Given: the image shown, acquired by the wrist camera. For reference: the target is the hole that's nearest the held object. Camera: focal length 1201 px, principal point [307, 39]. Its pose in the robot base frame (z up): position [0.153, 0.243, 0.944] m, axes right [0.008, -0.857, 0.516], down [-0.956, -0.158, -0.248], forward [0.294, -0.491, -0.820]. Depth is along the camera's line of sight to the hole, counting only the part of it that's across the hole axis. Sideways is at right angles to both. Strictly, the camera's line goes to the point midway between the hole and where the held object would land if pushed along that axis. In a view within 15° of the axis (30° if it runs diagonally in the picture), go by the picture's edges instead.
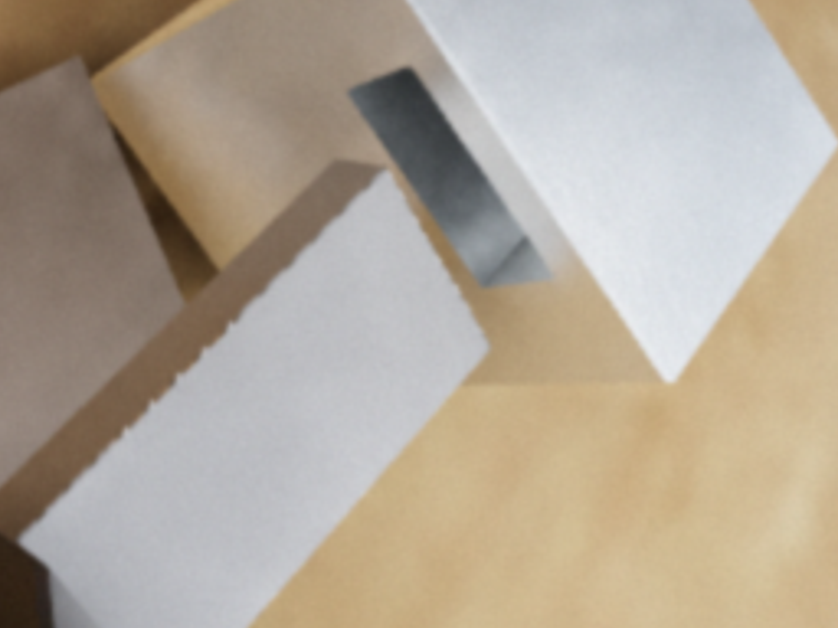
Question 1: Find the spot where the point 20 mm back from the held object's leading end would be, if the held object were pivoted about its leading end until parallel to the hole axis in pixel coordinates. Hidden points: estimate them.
[263, 409]
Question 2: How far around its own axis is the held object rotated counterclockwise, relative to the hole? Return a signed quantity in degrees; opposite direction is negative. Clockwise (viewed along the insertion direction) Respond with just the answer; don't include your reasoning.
-12
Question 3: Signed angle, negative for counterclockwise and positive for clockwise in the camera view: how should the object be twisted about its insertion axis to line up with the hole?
-12°
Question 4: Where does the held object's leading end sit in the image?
[415, 250]
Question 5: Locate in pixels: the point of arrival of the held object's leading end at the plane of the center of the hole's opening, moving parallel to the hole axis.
[447, 217]
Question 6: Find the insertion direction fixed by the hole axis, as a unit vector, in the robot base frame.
[0.67, -0.74, 0.00]
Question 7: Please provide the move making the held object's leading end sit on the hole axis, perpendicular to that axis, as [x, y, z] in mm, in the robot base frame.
[2.5, 2.2, 3.1]
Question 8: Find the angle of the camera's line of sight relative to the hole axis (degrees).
55
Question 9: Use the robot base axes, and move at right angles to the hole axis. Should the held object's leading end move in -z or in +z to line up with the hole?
+z
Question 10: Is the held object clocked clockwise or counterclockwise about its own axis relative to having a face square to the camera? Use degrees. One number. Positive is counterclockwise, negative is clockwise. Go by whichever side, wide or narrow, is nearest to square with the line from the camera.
-32
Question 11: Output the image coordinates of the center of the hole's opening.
[447, 182]
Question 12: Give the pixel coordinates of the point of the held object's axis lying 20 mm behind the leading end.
[255, 416]
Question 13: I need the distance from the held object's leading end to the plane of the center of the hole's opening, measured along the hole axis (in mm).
4.7
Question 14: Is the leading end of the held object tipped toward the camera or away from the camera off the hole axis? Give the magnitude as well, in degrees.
9 degrees toward
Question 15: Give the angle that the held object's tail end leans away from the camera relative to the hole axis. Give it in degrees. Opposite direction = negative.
9
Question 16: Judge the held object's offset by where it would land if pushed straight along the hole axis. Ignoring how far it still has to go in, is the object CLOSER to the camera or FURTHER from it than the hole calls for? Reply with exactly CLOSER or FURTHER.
FURTHER
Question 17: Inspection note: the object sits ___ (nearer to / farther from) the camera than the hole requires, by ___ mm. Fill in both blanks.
Farther from, 4.1 mm
